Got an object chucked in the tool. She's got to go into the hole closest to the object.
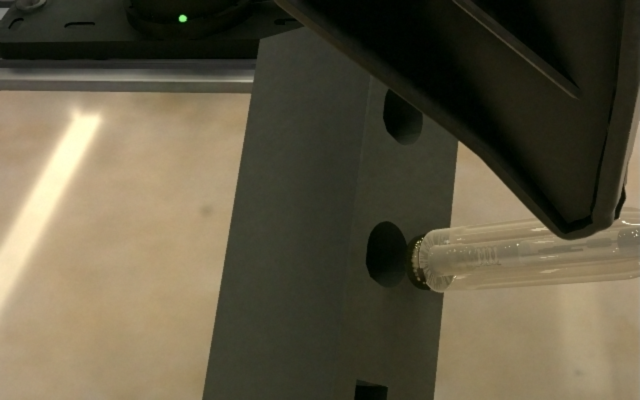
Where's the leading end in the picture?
(417, 263)

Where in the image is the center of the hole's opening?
(387, 255)

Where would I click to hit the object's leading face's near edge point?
(400, 264)

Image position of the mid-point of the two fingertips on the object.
(632, 214)

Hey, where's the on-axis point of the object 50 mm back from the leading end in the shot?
(619, 243)

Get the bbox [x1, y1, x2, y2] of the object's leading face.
[400, 236, 433, 290]

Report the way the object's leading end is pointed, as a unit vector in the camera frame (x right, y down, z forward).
[-0.73, 0.12, 0.68]

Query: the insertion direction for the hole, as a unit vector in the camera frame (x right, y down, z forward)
[-0.74, 0.09, 0.67]

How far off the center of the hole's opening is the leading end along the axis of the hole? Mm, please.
5.6 mm

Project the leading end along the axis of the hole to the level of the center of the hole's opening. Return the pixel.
(397, 264)

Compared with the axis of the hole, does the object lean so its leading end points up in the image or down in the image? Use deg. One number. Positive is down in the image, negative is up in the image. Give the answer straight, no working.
2

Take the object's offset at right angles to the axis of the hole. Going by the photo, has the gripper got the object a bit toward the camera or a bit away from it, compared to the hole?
A bit away from the camera, 3.9 mm.

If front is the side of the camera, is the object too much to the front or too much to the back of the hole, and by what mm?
Too much to the back, 3.9 mm.
